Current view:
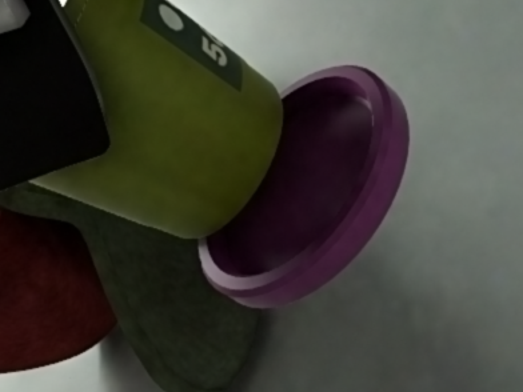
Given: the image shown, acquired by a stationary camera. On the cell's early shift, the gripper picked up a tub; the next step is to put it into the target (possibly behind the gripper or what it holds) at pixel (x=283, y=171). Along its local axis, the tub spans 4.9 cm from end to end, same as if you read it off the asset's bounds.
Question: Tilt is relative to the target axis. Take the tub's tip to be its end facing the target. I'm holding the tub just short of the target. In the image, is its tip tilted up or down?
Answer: Up
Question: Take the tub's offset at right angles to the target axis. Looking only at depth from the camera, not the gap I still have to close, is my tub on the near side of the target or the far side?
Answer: It's on the far side.
